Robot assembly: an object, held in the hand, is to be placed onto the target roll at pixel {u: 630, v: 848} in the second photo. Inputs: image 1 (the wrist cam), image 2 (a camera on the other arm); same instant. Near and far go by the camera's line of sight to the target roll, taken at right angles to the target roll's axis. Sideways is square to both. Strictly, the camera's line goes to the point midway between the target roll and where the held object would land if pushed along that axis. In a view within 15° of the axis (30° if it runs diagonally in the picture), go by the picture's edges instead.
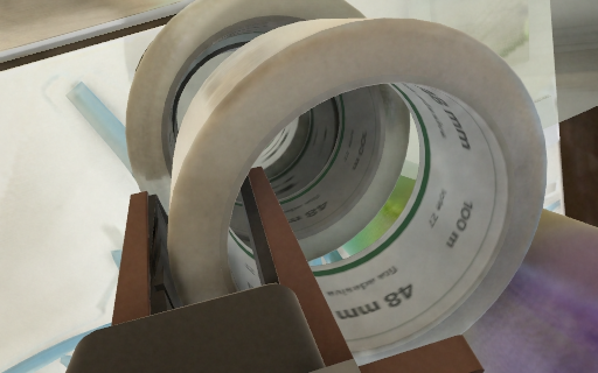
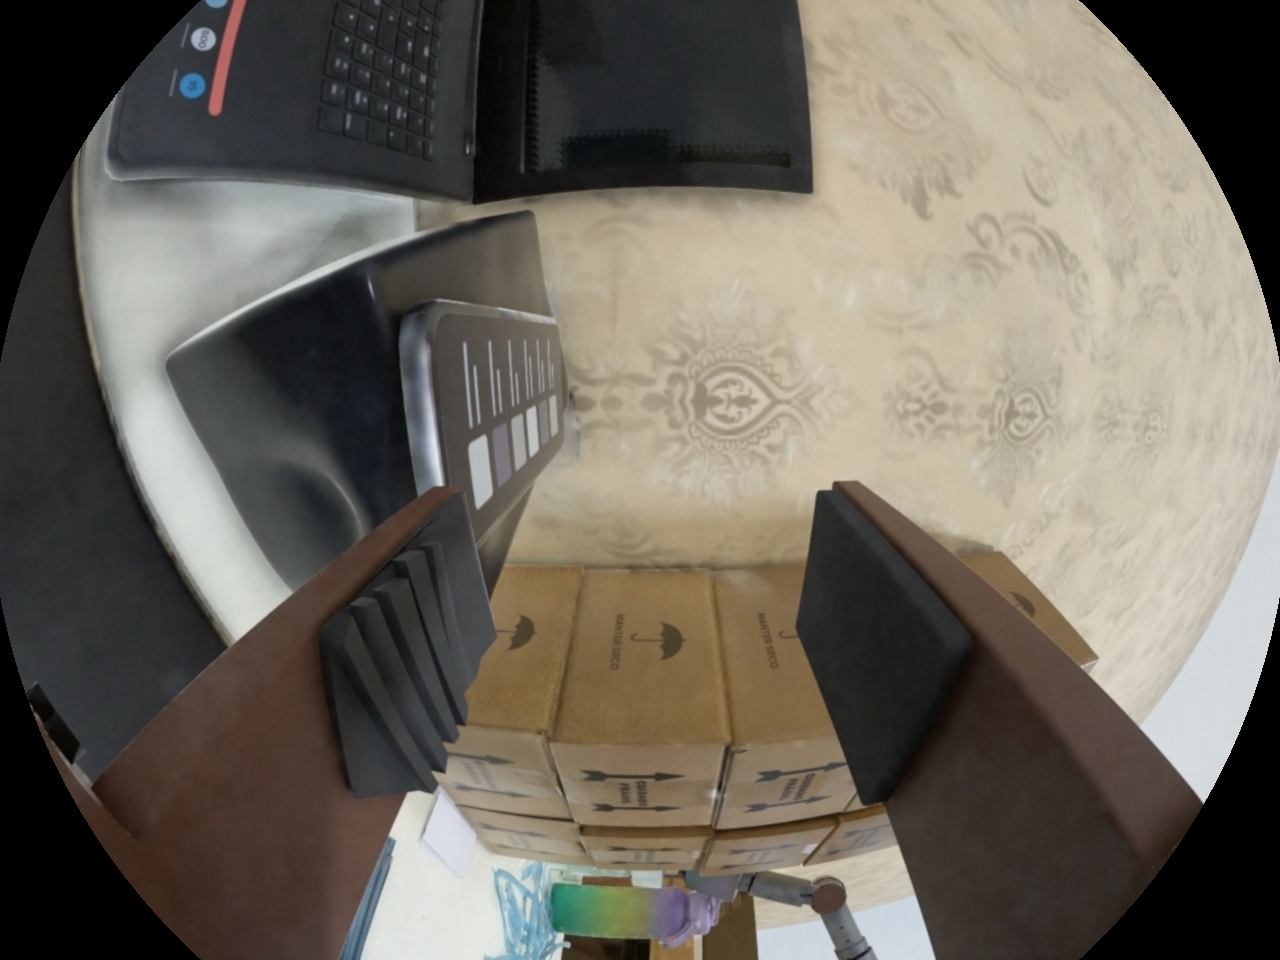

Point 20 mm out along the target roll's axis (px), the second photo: (642, 848)

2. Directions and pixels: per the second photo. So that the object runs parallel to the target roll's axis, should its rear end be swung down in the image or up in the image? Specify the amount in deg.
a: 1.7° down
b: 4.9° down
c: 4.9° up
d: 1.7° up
c
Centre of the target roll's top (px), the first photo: (281, 138)
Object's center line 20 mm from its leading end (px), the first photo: (342, 195)
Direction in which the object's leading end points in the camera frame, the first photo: [-0.25, -0.37, 0.89]
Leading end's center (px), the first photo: (323, 174)
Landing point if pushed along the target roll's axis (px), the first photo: (315, 168)
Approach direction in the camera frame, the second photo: [-1.00, 0.01, 0.05]
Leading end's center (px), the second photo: (636, 857)
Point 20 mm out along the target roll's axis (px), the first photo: (294, 147)

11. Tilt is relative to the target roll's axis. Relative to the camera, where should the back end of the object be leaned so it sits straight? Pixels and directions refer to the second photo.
Away from the camera
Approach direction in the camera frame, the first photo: [-0.26, -0.27, 0.93]
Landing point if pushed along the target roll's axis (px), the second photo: (630, 857)
